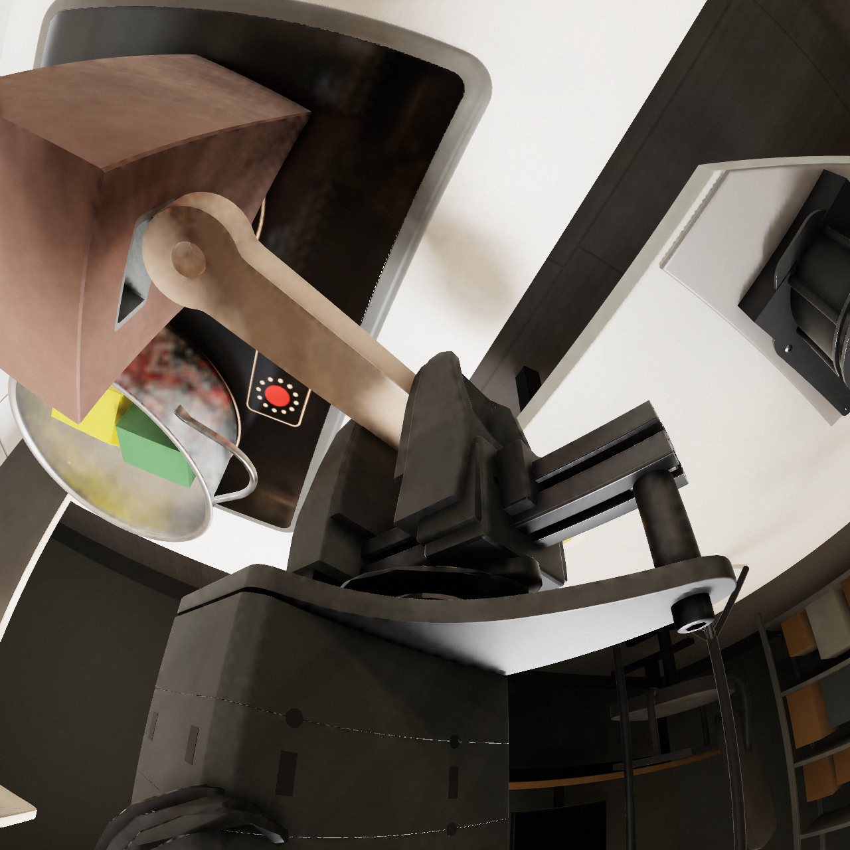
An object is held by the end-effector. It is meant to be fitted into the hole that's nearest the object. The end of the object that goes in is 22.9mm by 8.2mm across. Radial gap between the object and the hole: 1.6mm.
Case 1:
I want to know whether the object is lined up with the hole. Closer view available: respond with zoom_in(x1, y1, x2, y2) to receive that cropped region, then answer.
zoom_in(0, 0, 510, 510)
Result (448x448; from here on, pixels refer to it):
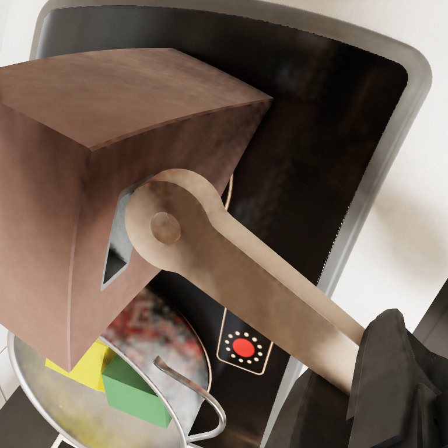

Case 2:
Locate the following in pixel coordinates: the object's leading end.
[137, 192]

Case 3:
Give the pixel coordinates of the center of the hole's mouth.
[123, 234]

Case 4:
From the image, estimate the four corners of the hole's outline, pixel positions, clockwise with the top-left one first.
[120, 198], [150, 181], [127, 263], [102, 285]

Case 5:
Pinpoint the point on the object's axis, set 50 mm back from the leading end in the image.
[300, 319]

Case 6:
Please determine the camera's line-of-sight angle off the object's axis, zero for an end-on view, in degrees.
75°

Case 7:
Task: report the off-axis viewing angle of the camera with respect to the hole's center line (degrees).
67°

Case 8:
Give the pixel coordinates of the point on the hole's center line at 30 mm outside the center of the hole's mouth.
[222, 294]

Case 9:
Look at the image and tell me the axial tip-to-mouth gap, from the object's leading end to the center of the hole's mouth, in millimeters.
0.5 mm

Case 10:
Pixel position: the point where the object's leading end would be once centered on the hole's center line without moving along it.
[125, 235]

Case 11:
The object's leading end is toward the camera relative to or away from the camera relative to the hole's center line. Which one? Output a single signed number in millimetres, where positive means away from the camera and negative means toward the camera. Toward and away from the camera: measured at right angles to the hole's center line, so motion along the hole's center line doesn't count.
-7.5

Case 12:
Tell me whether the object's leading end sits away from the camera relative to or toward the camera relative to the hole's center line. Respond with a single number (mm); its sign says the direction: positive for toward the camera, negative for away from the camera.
7.5

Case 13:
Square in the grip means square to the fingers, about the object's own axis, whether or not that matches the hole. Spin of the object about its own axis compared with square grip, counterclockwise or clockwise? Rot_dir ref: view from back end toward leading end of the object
Counterclockwise

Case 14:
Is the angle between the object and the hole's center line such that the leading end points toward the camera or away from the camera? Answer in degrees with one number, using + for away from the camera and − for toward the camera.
-10

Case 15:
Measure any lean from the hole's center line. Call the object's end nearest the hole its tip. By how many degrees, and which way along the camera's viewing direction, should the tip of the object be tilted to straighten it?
10° away from the camera

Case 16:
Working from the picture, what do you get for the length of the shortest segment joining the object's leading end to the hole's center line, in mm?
12.4 mm
